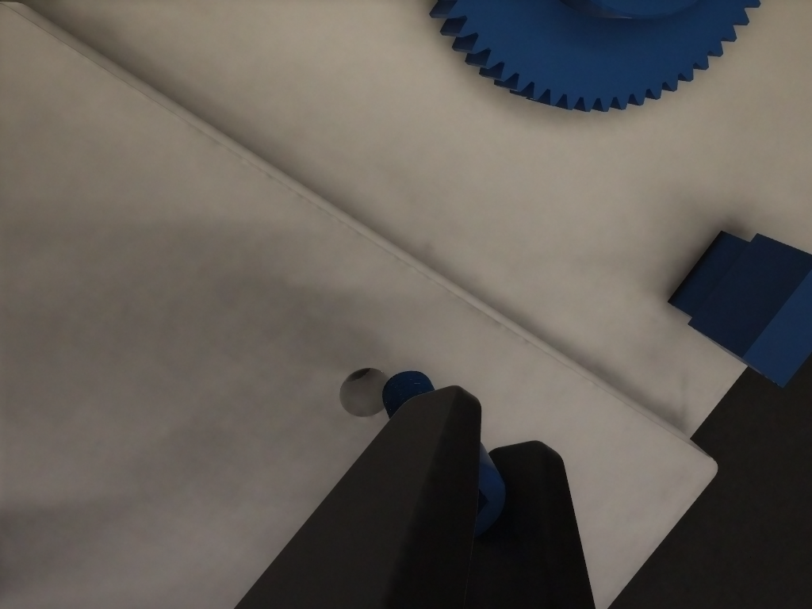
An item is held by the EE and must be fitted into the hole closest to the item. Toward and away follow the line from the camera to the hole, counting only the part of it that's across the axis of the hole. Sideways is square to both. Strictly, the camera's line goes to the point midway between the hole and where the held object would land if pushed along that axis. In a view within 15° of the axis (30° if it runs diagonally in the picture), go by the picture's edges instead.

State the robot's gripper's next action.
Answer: Tilt the item's rear end 3 degrees right and 3 degrees closer to the camera, pivoting on its leading end. Move the item 0.0059 m left and 0.0021 m farther from the camera. Then push it straight in.
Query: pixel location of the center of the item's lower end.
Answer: (406, 391)
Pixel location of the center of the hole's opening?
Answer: (366, 393)
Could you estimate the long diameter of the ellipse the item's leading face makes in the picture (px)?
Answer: 52 px
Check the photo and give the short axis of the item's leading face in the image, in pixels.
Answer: 43 px
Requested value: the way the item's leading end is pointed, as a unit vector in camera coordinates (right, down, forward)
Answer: [-0.23, -0.41, 0.88]
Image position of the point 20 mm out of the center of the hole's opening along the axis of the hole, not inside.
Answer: (396, 455)
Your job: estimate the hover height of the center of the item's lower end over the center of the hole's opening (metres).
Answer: 0.0091 m
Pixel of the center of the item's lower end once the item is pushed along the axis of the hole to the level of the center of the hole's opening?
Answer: (392, 366)
